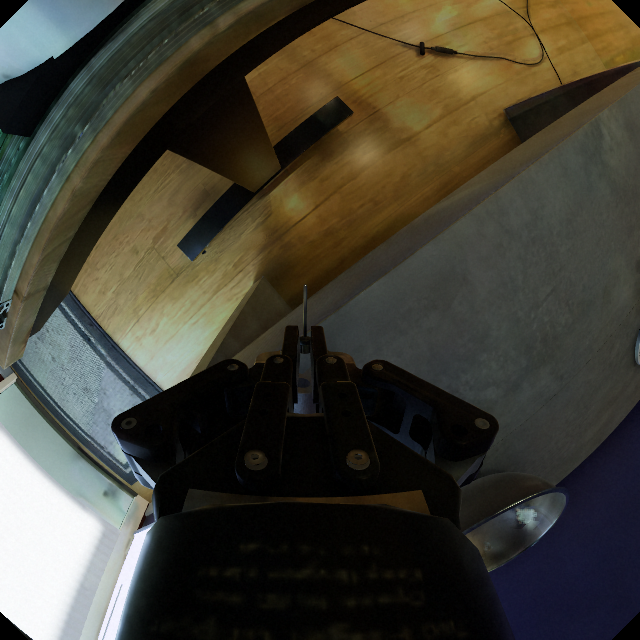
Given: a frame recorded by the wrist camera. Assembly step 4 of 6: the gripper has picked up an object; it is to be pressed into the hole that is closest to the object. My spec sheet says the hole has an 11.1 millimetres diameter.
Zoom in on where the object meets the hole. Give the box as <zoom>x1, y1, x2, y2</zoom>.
<zoom>230, 280, 380, 430</zoom>
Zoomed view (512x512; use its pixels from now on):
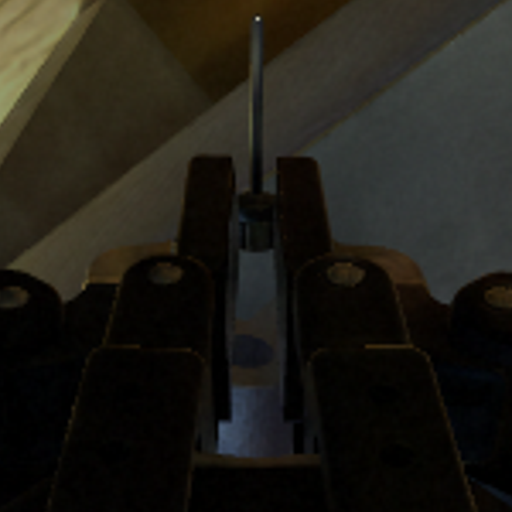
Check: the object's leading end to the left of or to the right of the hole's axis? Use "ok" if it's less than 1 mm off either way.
ok
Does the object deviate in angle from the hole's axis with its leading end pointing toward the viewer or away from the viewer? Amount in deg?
2° away
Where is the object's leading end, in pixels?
(255, 243)
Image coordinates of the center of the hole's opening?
(243, 350)
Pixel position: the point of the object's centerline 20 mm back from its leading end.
(256, 129)
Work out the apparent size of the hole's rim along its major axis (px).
63
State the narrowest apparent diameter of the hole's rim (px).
32
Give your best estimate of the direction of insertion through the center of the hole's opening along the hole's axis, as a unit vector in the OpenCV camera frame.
[-0.14, 0.94, 0.32]
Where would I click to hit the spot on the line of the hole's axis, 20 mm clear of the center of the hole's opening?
(257, 249)
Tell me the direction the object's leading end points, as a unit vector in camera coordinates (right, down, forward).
[-0.03, 0.94, 0.35]
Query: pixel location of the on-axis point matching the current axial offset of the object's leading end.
(259, 236)
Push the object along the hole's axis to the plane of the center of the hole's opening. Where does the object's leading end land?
(240, 359)
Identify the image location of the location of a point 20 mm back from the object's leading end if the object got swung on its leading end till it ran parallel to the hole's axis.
(270, 129)
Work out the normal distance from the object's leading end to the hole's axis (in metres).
0.0032
